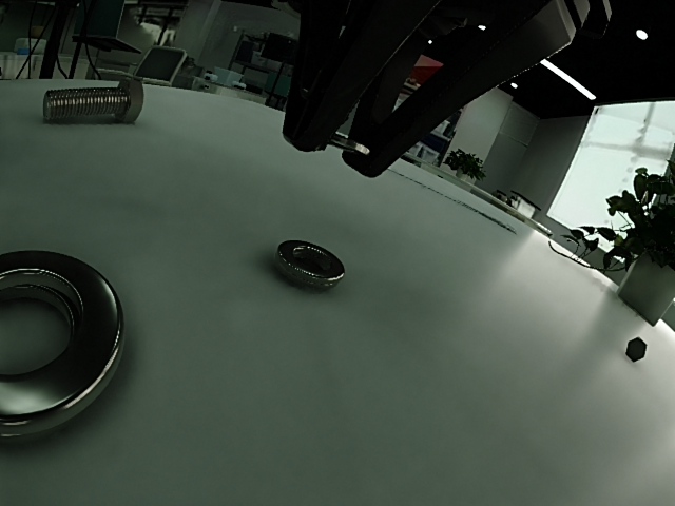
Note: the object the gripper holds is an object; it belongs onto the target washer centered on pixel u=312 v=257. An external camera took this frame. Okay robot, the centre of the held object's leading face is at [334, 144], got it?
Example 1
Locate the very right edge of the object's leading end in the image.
[368, 157]
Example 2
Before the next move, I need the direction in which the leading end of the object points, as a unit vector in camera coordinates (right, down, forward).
[-0.36, 0.90, 0.24]
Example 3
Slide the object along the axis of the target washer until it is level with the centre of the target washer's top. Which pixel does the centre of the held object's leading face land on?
[298, 237]
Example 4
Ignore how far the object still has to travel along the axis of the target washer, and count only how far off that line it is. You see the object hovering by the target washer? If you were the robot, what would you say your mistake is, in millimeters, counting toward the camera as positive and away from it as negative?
-9.4 mm
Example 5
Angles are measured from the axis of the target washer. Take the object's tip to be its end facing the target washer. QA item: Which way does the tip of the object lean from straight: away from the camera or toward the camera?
The tip leans 9° toward the camera.
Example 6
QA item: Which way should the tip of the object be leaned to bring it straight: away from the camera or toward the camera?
The tip should be leaned 9° away from the camera.
